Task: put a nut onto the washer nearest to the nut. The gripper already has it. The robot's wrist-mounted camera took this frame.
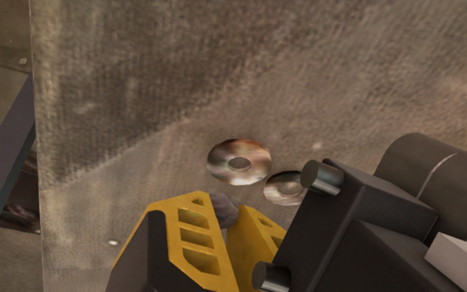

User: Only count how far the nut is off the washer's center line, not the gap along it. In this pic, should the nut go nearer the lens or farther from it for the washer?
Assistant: Nearer

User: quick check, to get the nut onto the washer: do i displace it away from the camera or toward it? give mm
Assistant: toward the camera, 1.1 mm

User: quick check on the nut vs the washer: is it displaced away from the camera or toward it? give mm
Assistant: away from the camera, 1.1 mm

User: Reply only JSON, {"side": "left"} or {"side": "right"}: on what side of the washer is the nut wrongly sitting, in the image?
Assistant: {"side": "left"}

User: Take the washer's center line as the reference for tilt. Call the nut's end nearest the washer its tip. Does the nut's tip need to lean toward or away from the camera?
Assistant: It needs to lean toward the camera.

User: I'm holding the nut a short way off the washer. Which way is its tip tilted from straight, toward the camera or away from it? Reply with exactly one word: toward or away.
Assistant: away
